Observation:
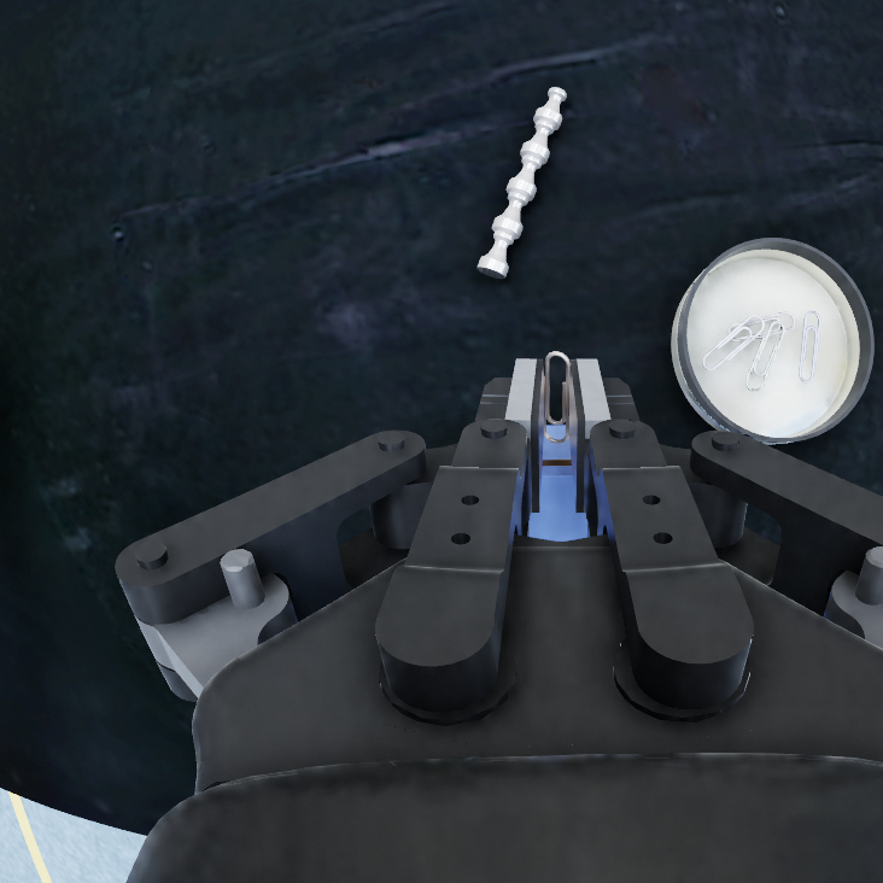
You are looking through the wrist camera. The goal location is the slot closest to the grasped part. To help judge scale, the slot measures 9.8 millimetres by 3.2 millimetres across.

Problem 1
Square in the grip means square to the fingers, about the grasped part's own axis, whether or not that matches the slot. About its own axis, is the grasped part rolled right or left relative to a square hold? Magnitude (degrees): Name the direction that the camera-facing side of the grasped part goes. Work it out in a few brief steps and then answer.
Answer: Across its leading end, its midline runs from (545, 440) to (566, 445)
Square in the fingers, that would run from (544, 443) to (566, 443)
So it's rolled about 20° left
=> left, 20°
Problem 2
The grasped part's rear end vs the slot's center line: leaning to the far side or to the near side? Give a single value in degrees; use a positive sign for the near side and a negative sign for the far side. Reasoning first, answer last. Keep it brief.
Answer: Leading end at (555, 443)
20 mm back along its center line: (555, 380)
If it were straight, that would be at (555, 374)
The difference has a component of 5.0 px to the near side
At about 1.48 px/mm, that's 5.0 / 1.48 = 3.4 mm
Its rear end leans asin(3.4 / 20) = 10° that way, so its leading end points to the far side
=> 10
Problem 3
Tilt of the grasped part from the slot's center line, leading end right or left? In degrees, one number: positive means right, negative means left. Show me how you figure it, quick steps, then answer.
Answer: Leading end at (555, 443)
20 mm back along its center line: (555, 380)
If it were straight, that would be at (555, 374)
The difference has a component of 0.0 px left
At about 3.96 px/mm, that's 0.0 / 3.96 = 0.0 mm
Its rear end leans asin(0.0 / 20) = 0° that way
=> 0
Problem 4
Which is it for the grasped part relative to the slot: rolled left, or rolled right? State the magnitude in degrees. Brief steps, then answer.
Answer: Across its leading end, its midline runs from (545, 440) to (566, 445)
Matched to the slot, that would run from (544, 443) to (566, 443)
So it's rolled about 21° left
=> left, 21°
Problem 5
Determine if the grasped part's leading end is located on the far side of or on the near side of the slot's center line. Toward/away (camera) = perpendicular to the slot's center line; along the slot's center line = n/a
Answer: near side
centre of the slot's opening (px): (557, 462)
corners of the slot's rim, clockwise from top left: (539, 460), (574, 459), (575, 465), (539, 465)
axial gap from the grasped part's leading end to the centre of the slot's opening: 8.0 mm
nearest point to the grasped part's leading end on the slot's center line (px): (557, 437)
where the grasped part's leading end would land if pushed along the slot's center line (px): (555, 468)
